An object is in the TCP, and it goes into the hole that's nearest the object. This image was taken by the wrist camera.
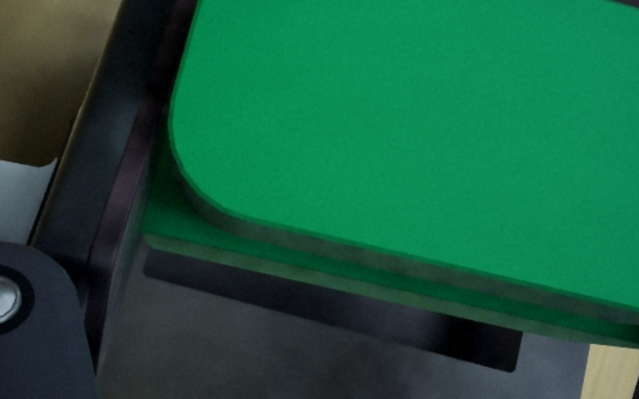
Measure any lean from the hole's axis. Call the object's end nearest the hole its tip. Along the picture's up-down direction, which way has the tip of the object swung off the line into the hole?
Upward
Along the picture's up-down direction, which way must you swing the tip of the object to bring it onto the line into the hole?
Downward
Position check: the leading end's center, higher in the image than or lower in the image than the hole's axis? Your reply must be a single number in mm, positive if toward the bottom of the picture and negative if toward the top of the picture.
-3
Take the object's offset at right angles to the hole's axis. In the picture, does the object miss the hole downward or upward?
It misses upward in the picture.
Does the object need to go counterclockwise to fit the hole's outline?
No
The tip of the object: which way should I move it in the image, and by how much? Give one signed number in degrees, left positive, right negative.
4°
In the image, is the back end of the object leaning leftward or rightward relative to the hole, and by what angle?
Leftward, 4°
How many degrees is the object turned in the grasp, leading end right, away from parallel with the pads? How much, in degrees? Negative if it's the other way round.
0
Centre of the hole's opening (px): (361, 229)
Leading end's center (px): (389, 190)
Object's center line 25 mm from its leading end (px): (430, 169)
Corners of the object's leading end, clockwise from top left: (204, 35), (604, 141), (570, 342), (146, 247)
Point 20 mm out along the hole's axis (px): (393, 216)
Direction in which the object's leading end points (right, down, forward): [-0.22, 0.18, 0.96]
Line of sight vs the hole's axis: 15°
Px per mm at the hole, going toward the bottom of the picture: 5.9
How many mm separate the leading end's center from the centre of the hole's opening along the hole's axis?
Unclear from nearly end-on: roughly 20 to 38 mm. A look from the side would help.
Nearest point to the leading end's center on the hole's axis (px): (401, 213)
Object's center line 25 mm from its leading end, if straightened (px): (444, 163)
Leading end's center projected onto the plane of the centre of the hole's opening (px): (351, 209)
